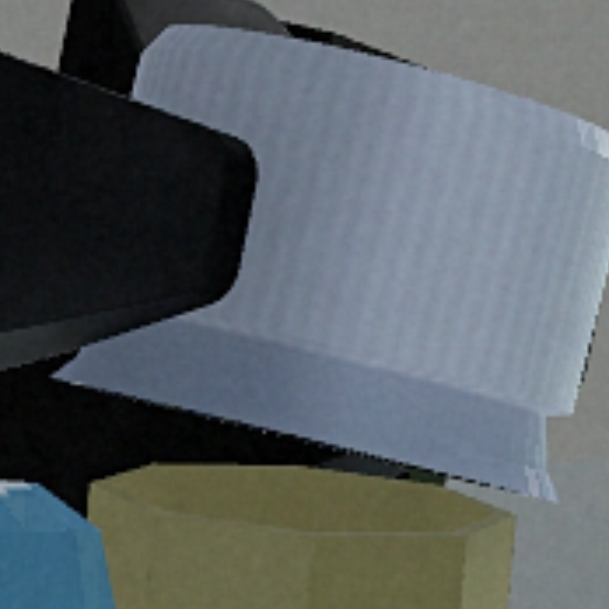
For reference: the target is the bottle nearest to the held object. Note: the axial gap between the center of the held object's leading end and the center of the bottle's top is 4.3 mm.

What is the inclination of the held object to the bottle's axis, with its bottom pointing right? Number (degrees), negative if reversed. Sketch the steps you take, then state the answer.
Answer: Bottom at (306, 440)
20 mm back along its center line: (372, 174)
If it were straight, that would be at (329, 167)
The difference has a component of 43.8 px right
At about 13.77 px/mm, that's 43.8 / 13.77 = 3.2 mm
Its top leans asin(3.2 / 20) = 9° that way, so its bottom points left
Answer: -9

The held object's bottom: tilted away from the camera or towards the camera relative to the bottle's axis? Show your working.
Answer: If it were straight, the held object would be seen about 82° from end-on
It's seen about 91° from end-on
Its top leans 91 - 82 = 9° away from the camera, so its bottom points towards the camera
Answer: towards
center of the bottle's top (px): (304, 498)
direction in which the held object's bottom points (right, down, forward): [-0.24, 0.97, 0.03]
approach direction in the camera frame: [-0.09, 0.98, 0.19]
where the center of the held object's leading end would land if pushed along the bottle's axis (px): (301, 499)
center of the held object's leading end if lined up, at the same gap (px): (308, 440)
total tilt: 13 deg
